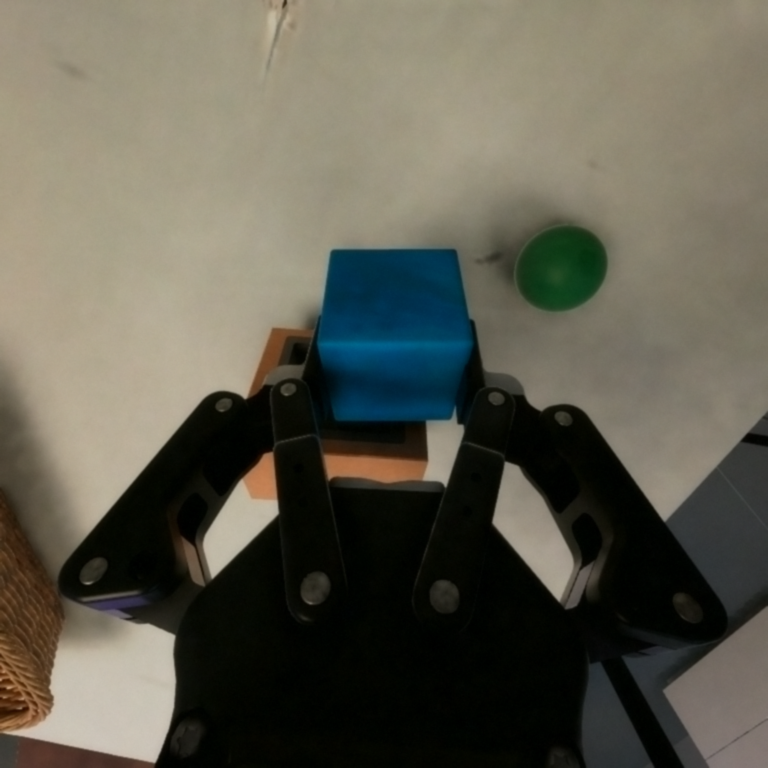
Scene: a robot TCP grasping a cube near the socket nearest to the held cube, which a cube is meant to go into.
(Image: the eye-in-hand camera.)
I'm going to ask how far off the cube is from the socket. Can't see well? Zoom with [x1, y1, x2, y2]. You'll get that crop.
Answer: [200, 200, 560, 560]
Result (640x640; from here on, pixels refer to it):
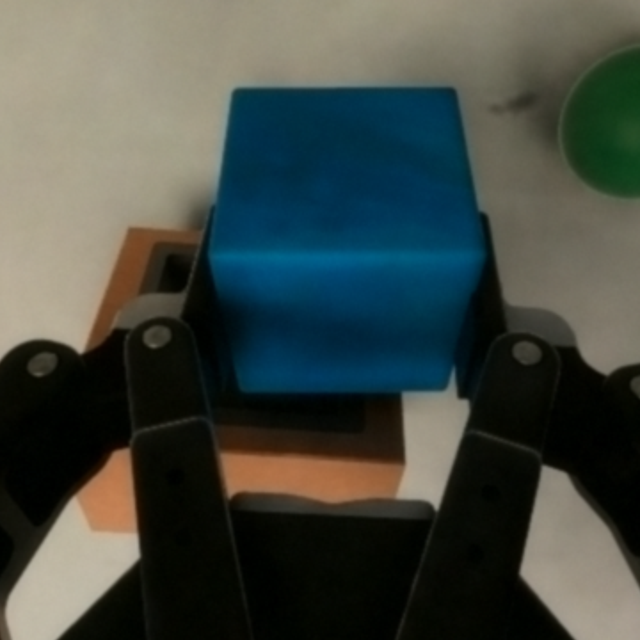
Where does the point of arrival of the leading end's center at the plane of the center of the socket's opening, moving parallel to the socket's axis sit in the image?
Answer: (339, 333)
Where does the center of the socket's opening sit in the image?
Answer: (248, 326)
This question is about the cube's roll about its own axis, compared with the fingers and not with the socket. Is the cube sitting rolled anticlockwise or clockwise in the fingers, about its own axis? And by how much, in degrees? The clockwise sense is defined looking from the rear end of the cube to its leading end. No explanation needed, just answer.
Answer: Anticlockwise, 3 deg
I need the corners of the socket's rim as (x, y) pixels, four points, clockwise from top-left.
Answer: (167, 253), (347, 266), (345, 416), (125, 401)
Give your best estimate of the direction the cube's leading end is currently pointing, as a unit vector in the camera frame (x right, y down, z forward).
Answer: [0.01, 0.57, 0.82]
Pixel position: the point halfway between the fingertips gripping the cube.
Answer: (348, 229)
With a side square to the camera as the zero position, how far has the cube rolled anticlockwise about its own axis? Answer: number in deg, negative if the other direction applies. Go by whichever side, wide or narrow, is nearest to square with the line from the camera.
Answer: 2
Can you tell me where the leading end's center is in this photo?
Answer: (342, 310)
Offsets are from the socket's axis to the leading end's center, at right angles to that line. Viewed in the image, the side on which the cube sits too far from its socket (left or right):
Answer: Right
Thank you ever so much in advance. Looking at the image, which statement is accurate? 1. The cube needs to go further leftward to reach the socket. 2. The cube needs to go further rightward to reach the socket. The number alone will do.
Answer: 1
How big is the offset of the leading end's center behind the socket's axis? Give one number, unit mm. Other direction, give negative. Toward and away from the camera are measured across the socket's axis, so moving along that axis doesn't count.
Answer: -0.6
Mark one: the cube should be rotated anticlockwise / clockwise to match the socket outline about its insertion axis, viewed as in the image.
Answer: clockwise
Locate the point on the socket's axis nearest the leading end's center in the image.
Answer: (247, 303)
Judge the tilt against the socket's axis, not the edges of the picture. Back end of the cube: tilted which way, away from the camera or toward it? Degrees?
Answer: Toward the camera, 6°
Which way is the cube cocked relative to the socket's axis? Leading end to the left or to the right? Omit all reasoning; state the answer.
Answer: Right
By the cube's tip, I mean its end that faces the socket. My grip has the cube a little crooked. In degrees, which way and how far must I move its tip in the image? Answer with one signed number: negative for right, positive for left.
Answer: 5°
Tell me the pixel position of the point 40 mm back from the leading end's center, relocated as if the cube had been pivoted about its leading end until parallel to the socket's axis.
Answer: (359, 183)
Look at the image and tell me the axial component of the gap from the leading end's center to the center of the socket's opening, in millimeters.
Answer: 9.0 mm
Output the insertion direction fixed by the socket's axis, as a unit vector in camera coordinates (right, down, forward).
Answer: [-0.07, 0.66, 0.75]
